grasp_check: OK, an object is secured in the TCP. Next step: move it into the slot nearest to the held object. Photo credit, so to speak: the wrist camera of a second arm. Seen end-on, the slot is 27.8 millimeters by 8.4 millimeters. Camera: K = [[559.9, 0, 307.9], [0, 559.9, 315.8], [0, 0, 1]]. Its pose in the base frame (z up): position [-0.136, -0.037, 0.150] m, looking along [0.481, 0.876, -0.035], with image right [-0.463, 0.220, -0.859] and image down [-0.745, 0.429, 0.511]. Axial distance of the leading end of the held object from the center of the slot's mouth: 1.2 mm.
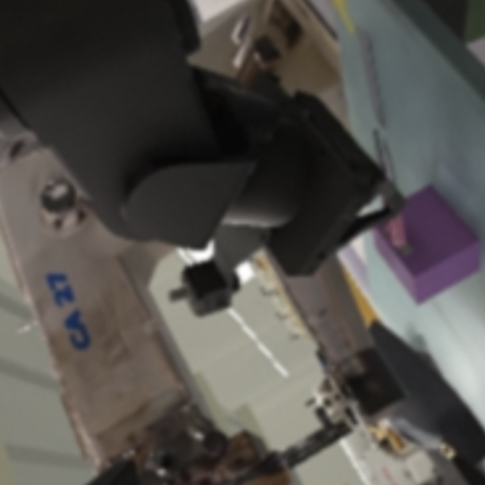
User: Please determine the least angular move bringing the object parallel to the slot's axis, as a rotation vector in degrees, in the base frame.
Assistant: [0, 0, 0]
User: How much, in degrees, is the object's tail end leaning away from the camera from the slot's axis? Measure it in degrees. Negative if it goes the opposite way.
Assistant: 0
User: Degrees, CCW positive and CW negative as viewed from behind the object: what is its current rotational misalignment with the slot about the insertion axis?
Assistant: -11°
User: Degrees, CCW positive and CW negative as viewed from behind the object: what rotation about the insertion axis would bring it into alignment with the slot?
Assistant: 11°
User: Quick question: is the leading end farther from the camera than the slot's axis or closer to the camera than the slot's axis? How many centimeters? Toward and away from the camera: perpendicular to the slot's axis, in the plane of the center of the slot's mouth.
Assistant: Can't tell exactly from this view: somewhere between 0.80 cm closer and 0.20 cm farther. I'd look again from closer, or from another side.
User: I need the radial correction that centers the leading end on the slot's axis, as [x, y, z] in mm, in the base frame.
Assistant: [-0.2, 0.0, 0.4]
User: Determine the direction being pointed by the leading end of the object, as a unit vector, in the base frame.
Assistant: [-0.05, 1.00, -0.01]
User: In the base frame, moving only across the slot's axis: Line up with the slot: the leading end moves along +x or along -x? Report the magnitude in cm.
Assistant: Hard to tell from this view: somewhere between 0.60 cm -x and 0.40 cm +x. I'd look again from closer, or from another side.
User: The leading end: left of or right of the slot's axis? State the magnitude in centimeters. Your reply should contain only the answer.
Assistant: right, 0.03 cm
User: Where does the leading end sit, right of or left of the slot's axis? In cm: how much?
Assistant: right, 0.03 cm
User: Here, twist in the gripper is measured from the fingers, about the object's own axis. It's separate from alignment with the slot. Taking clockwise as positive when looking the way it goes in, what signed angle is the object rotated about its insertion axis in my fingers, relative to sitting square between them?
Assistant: 14°
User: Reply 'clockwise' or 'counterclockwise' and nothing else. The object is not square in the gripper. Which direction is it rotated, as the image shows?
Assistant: clockwise
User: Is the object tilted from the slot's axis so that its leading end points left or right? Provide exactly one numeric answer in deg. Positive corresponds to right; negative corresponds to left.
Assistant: 0
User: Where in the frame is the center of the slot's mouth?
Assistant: (397, 239)
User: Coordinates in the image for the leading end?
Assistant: (397, 238)
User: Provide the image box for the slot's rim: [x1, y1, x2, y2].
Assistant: [382, 224, 411, 255]
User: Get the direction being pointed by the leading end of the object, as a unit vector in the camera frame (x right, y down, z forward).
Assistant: [0.25, 0.46, 0.85]
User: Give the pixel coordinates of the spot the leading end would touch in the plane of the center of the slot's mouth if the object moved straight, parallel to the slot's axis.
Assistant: (397, 239)
